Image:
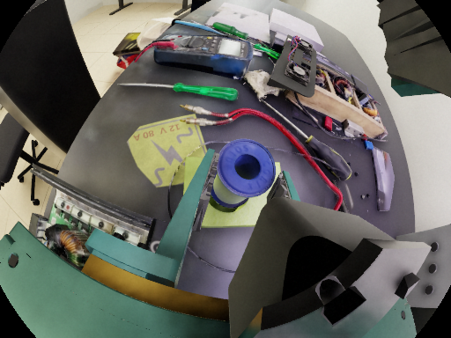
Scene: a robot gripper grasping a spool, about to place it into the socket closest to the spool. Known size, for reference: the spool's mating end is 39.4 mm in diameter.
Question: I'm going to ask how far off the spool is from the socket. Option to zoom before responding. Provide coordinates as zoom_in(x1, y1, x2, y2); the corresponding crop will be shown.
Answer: zoom_in(170, 160, 270, 260)
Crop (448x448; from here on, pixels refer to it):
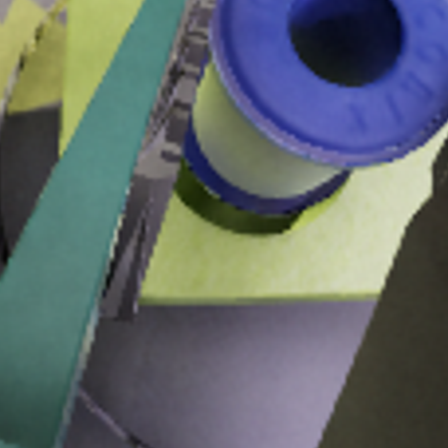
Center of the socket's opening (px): (258, 131)
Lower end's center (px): (270, 119)
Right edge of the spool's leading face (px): (362, 123)
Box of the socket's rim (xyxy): [153, 34, 356, 236]
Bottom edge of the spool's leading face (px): (271, 216)
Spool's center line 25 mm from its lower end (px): (300, 85)
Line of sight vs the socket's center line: 19°
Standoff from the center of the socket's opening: 1.3 mm
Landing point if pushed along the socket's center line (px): (269, 121)
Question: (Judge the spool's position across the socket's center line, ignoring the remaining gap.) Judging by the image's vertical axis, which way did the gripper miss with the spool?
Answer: Up
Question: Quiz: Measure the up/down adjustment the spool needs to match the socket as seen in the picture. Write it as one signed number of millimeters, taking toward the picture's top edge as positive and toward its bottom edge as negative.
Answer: -2.3 mm
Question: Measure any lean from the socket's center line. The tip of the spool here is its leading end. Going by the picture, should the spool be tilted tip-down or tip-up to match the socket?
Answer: tip-down
